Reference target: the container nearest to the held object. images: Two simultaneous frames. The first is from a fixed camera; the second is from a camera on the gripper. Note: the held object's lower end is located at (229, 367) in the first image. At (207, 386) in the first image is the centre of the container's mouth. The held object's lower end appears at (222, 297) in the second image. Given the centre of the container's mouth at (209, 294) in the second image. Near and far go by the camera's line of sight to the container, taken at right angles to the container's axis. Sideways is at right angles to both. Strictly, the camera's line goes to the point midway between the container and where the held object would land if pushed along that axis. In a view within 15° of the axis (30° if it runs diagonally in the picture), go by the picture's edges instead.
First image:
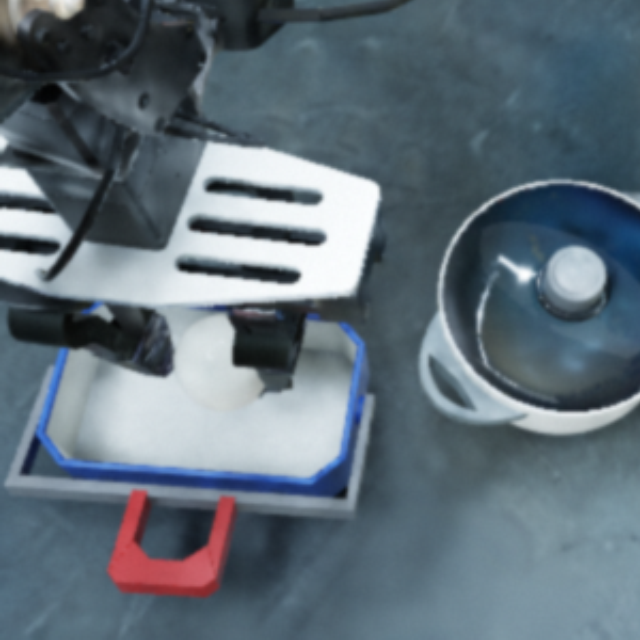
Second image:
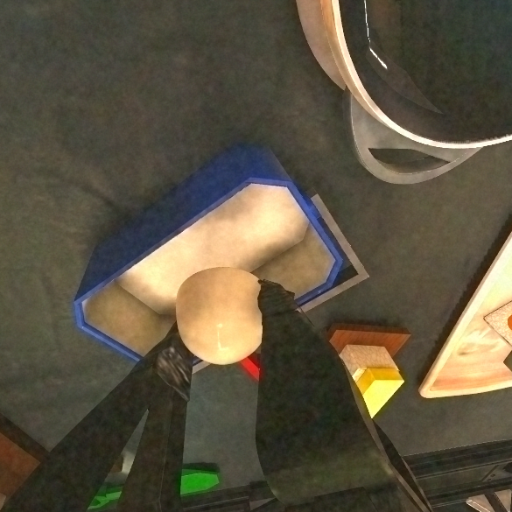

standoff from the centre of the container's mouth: 13 mm
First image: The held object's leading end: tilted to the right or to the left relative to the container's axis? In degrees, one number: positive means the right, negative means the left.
6
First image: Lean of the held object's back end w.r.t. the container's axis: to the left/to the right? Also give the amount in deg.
left, 6°
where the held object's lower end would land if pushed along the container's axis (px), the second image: (219, 277)
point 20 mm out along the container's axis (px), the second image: (212, 326)
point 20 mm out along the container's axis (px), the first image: (198, 371)
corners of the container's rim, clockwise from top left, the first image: (82, 295), (361, 323), (335, 480), (35, 457)
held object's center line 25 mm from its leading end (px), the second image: (223, 349)
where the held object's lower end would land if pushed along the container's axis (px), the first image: (234, 377)
